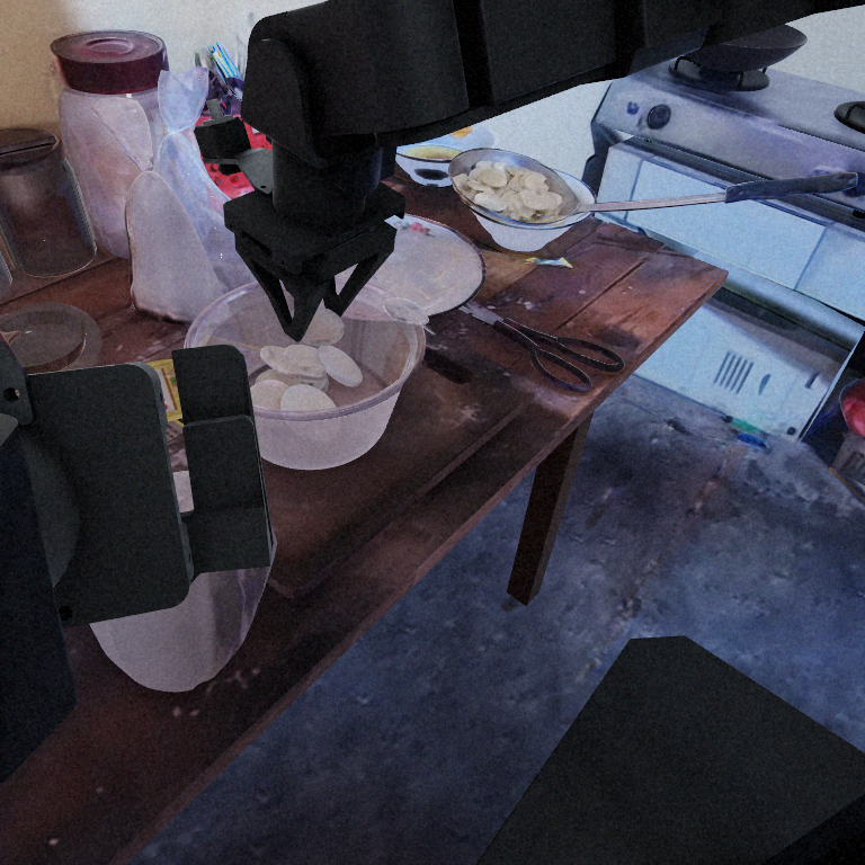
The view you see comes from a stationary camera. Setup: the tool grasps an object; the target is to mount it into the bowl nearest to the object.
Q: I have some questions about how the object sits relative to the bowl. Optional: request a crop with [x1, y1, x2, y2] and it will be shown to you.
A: [0, 130, 470, 600]
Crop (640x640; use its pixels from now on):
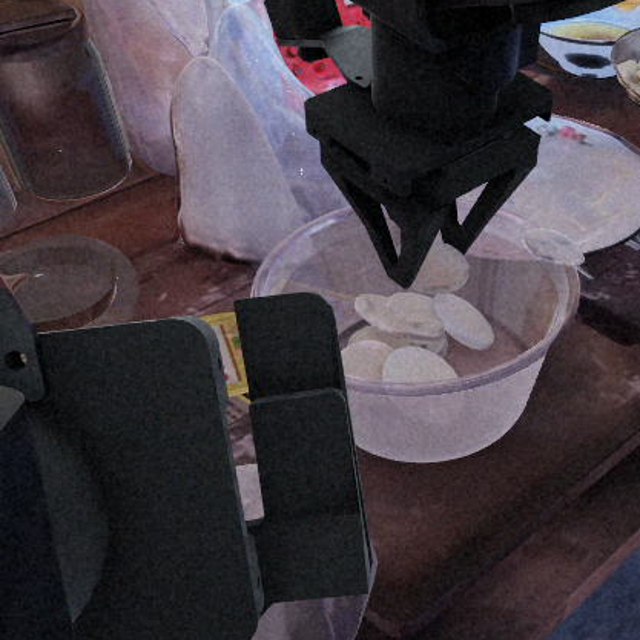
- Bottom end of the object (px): (430, 269)
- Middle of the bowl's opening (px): (418, 280)
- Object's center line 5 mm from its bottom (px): (431, 262)
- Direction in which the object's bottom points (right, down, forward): [-0.23, 0.62, 0.75]
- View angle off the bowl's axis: 54°
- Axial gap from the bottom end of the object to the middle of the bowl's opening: 12 mm
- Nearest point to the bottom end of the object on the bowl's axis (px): (417, 261)
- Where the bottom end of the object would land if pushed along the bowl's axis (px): (431, 288)
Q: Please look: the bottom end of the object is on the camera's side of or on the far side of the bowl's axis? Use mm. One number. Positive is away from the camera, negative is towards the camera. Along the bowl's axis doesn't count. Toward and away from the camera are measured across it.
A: -8
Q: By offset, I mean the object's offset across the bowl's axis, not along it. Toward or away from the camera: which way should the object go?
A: Away from the camera
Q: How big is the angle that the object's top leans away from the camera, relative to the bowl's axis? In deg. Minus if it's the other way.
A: -8
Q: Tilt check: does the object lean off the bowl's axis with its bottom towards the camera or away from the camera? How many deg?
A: 8° away
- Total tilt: 11°
